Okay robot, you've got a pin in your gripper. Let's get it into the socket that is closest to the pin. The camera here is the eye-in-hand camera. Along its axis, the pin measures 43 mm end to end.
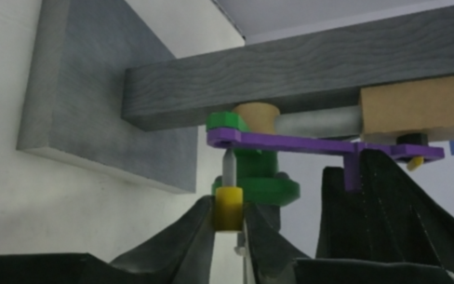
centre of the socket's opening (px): [224, 144]
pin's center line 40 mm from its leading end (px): [228, 225]
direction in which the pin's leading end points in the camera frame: [0.00, -0.96, 0.29]
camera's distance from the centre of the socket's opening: 15.7 cm
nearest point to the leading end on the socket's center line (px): [224, 148]
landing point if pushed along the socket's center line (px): [229, 144]
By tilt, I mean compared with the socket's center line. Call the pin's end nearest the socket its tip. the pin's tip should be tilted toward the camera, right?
yes
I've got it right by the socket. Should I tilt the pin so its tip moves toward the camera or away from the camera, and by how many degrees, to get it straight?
Tip toward the camera, 5°
